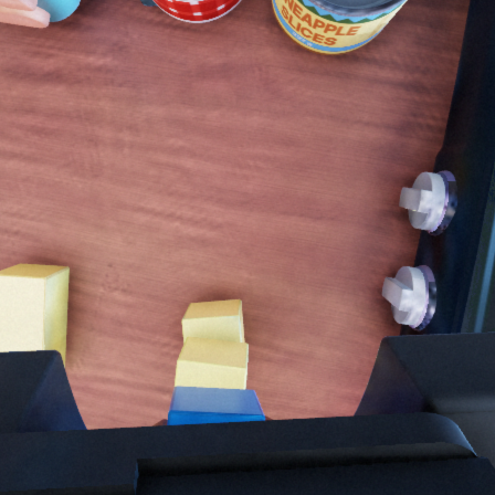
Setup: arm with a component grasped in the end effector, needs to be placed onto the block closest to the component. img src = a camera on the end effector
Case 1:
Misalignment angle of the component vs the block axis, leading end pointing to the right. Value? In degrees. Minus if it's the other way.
-4
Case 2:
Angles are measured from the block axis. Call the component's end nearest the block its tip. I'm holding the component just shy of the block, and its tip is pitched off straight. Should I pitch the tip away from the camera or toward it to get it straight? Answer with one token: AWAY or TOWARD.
TOWARD
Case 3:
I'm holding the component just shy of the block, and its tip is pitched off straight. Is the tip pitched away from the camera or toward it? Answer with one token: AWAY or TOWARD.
AWAY
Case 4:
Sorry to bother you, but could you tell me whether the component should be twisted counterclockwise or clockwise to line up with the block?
Clockwise
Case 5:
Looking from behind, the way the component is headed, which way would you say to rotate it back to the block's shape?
Clockwise.
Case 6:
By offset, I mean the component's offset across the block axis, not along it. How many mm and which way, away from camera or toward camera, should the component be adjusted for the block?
3.7 mm away from the camera.
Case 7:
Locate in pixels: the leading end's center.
[212, 429]
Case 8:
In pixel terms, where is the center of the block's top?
[208, 397]
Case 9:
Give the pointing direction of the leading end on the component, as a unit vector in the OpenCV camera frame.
[-0.06, 0.17, 0.98]
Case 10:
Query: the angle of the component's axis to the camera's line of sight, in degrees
19°
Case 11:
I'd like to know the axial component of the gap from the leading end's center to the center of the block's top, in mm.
29.2 mm
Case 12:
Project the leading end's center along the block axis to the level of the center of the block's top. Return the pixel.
[217, 390]
